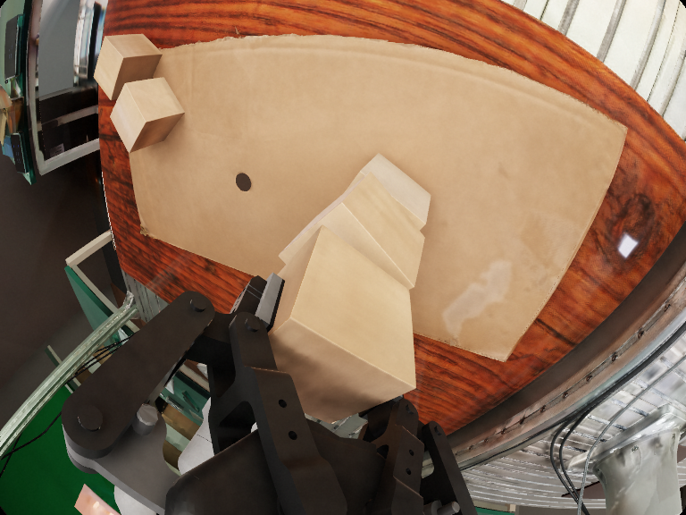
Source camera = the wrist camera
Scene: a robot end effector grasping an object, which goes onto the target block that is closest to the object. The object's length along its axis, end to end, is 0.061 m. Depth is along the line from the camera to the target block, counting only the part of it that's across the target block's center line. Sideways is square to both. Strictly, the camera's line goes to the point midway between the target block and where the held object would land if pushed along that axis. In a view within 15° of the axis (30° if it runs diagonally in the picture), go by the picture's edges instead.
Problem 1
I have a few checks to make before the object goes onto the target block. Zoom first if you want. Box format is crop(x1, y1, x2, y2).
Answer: crop(130, 180, 420, 470)
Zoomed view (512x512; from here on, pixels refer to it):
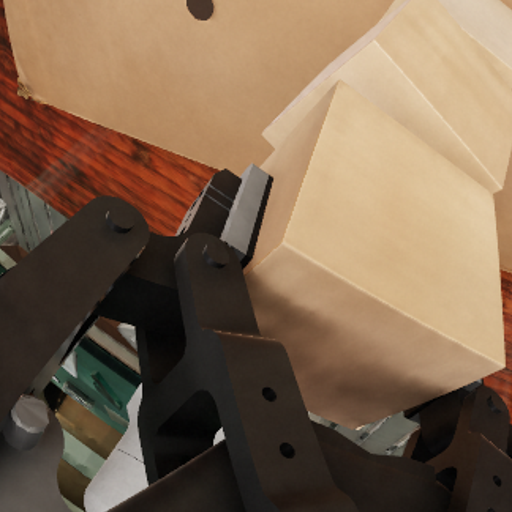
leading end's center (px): (360, 194)
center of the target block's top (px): (374, 160)
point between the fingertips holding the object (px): (340, 260)
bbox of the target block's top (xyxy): [259, 37, 504, 252]
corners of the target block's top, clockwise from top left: (259, 134), (374, 37), (504, 190), (374, 252)
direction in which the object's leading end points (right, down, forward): [0.11, -0.57, 0.81]
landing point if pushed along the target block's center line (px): (371, 174)
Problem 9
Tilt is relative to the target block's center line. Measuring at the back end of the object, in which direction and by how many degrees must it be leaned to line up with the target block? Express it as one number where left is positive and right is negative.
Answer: +12.4°
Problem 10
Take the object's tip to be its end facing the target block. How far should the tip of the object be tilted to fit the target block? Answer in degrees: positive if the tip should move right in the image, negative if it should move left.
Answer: +12.4°
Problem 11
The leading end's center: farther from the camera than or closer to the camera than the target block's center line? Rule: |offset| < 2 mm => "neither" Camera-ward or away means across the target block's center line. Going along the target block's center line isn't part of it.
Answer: farther
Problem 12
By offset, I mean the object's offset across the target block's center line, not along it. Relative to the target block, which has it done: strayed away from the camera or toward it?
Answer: away
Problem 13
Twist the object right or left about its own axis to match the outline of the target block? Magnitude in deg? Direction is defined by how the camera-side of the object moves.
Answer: 6.5° right
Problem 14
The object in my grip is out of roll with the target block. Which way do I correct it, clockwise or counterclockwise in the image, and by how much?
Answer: Clockwise, by 6.5°.
